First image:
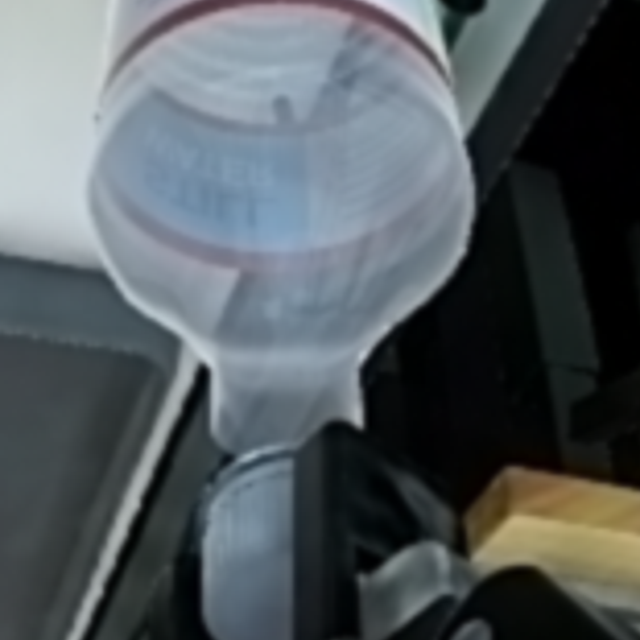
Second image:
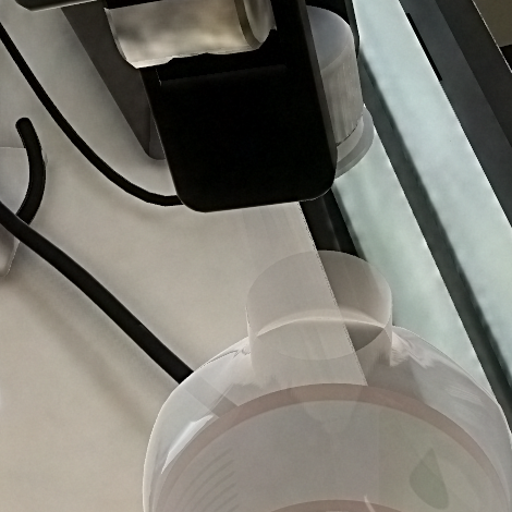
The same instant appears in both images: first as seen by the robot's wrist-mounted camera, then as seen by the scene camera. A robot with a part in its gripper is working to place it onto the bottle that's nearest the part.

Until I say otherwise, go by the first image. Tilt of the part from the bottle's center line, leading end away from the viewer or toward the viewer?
Away
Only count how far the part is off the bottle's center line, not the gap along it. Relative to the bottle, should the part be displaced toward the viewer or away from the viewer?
Away from the viewer
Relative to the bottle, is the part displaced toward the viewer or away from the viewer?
Toward the viewer
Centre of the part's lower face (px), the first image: (301, 517)
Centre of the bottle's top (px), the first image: (284, 361)
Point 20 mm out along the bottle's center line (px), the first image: (287, 470)
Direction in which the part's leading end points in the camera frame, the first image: [0.01, -0.71, 0.70]
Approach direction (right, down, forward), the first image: [0.01, -0.86, 0.52]
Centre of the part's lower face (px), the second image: (279, 149)
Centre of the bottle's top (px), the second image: (320, 354)
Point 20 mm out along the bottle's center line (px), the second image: (316, 268)
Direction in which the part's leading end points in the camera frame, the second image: [0.24, 0.72, 0.66]
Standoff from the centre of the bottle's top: 34.6 mm
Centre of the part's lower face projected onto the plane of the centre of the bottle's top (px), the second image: (290, 307)
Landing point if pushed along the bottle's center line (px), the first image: (295, 314)
